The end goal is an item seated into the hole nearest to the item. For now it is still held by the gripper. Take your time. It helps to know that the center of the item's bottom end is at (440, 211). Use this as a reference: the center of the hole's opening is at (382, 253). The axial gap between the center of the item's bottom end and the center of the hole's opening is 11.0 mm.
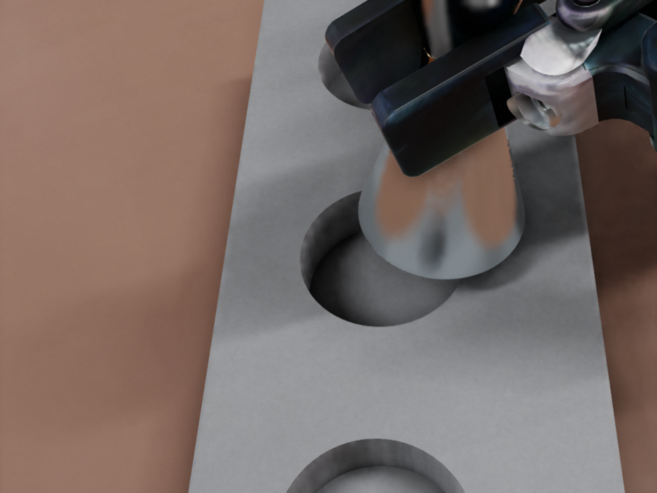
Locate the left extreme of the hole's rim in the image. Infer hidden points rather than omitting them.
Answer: (299, 258)
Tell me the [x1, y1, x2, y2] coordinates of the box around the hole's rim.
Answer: [299, 187, 466, 326]
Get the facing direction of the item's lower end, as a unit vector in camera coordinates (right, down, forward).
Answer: [0.04, 0.58, 0.81]
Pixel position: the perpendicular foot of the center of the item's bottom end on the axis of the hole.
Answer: (379, 230)
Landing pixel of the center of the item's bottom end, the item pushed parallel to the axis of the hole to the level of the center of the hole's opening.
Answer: (441, 234)
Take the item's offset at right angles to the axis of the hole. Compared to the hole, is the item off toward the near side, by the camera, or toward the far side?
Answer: Toward the far side, 4.8 mm.
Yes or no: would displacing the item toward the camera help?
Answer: Yes
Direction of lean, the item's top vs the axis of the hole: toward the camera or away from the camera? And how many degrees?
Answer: away, 1°
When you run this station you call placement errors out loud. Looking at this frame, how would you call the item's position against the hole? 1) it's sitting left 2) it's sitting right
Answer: 2
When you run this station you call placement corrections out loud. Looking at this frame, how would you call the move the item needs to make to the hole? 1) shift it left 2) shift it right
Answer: 1
